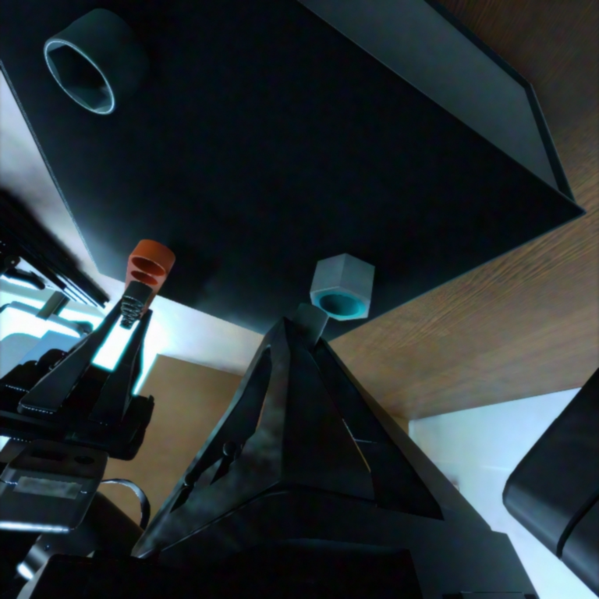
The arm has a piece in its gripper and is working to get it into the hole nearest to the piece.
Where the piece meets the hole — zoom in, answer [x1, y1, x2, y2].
[240, 250, 370, 380]
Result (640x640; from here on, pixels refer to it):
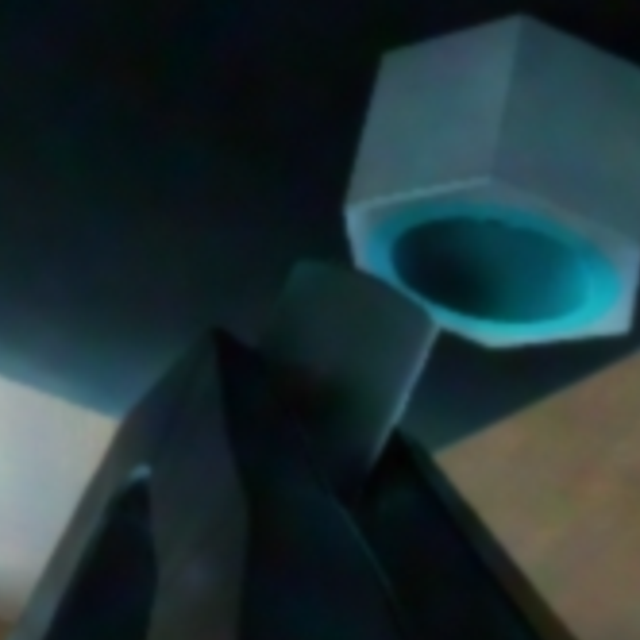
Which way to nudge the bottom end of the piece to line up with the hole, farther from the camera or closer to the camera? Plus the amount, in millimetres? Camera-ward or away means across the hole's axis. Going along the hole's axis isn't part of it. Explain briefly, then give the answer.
Leading end at (369, 291), hole at (490, 273)
Gap along the axis ≈ 6.6 mm
Pushed straight in, it lands at (383, 230)
Its miss has a component of 19.9 px closer to the camera
Scale that way ≈ 5.38 px/mm
Offset = 19.9 / 5.38 = 3.7 mm
Answer: Farther, 3.7 mm
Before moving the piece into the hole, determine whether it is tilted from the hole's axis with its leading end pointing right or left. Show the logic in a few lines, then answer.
Leading end at (369, 291)
10 mm back along its center line: (322, 391)
If it were straight, that would be at (345, 391)
The difference has a component of 23.8 px left
At about 11.44 px/mm, that's 23.8 / 11.44 = 2.1 mm
Its rear end leans asin(2.1 / 10) = 12° that way, so its leading end points right
Answer: Right
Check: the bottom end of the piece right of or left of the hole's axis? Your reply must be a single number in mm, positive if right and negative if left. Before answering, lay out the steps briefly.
Leading end at (369, 291), hole at (490, 273)
Gap along the axis ≈ 6.6 mm
Pushed straight in, it lands at (383, 230)
Its miss has a component of 113.2 px left
Scale that way ≈ 10.79 px/mm
Offset = 113.2 / 10.79 = 10.5 mm
Answer: -10.5
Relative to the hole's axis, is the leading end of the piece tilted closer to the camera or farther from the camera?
Closer
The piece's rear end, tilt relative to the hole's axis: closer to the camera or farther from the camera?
Farther
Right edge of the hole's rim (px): (592, 295)
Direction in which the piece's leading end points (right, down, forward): [0.43, -0.87, 0.23]
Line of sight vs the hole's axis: 60°
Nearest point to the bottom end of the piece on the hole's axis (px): (478, 334)
